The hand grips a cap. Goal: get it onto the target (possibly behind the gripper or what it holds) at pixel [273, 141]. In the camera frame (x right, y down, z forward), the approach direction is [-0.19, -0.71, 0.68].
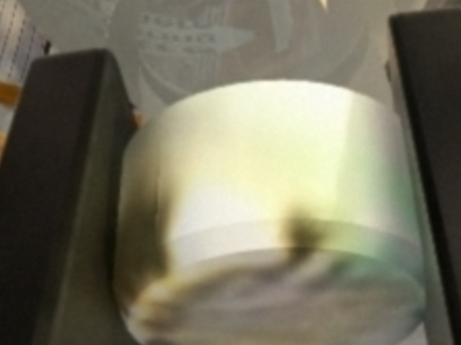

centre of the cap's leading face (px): [273, 174]
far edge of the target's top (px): [286, 214]
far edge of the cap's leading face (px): [288, 245]
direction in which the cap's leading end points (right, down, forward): [-0.08, -0.77, 0.63]
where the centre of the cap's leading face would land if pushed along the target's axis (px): [268, 142]
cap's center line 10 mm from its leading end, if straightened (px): [290, 268]
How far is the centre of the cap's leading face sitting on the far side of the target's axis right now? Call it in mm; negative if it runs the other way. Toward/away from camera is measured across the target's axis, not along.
+0.1
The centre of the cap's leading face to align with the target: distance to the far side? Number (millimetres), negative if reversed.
-0.1
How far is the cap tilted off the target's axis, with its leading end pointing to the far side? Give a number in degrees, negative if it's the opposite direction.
-4
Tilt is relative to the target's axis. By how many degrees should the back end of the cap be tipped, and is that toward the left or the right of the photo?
7°, toward the right.
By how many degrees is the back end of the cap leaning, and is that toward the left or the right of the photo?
7°, toward the left.
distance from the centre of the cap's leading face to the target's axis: 0.5 mm
